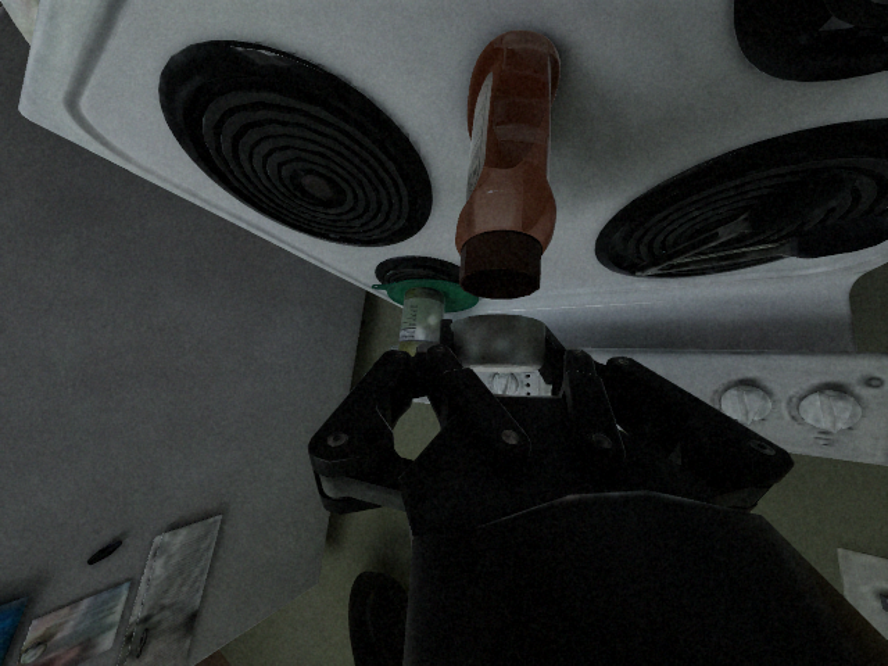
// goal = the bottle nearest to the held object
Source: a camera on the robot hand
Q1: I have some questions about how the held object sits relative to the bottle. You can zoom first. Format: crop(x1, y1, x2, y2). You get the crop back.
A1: crop(440, 240, 590, 390)
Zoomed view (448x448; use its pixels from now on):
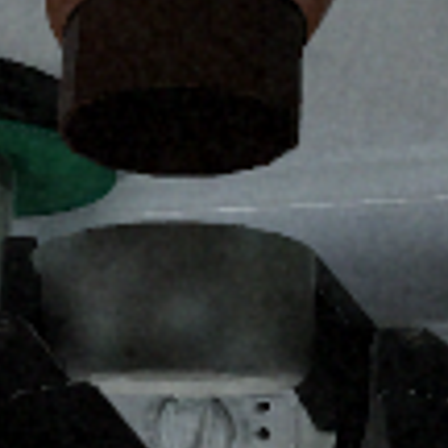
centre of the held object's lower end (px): (167, 262)
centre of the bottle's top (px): (176, 137)
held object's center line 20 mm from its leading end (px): (167, 363)
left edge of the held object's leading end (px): (30, 262)
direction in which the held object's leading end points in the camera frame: [0.05, -0.97, 0.23]
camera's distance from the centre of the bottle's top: 16.2 cm
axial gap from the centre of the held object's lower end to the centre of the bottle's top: 24.8 mm
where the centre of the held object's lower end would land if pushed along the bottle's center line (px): (175, 143)
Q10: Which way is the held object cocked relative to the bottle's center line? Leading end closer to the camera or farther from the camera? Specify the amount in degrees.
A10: farther, 1°
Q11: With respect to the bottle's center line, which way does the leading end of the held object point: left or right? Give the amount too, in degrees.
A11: left, 3°
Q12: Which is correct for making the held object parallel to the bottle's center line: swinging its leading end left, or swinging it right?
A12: right
